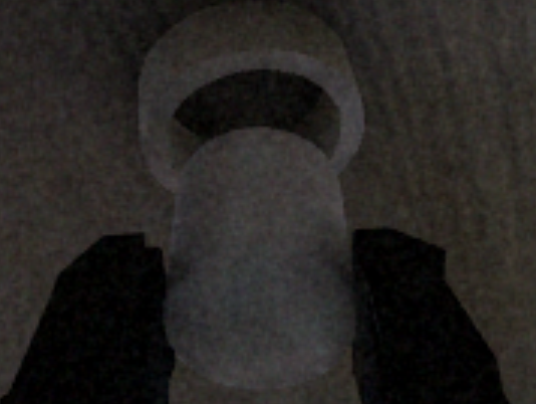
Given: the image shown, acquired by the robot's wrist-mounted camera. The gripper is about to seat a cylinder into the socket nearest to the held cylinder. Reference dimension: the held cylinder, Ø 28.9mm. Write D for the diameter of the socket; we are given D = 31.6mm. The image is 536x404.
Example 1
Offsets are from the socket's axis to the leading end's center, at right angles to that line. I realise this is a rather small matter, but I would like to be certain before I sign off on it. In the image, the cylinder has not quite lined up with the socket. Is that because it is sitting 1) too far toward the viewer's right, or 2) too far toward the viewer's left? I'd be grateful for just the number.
2

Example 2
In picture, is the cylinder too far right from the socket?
No

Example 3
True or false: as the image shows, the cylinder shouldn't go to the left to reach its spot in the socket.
True

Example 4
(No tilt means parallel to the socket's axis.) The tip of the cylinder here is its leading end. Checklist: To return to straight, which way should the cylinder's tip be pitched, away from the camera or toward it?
The tip should be pitched 13° toward the camera.

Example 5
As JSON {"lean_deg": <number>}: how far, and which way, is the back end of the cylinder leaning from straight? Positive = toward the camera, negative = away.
{"lean_deg": 13}

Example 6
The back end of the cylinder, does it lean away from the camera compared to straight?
No

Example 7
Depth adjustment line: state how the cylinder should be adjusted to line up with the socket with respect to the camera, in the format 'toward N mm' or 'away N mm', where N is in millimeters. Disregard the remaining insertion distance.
toward 5 mm

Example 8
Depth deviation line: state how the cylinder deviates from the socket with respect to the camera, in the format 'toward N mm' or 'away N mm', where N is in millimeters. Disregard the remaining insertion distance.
away 5 mm

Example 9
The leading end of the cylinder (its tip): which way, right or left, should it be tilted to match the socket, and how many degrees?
Left, 5°

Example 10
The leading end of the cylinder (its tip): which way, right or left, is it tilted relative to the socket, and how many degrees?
Right, 5°

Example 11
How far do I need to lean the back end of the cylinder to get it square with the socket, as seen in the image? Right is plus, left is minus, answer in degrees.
5°
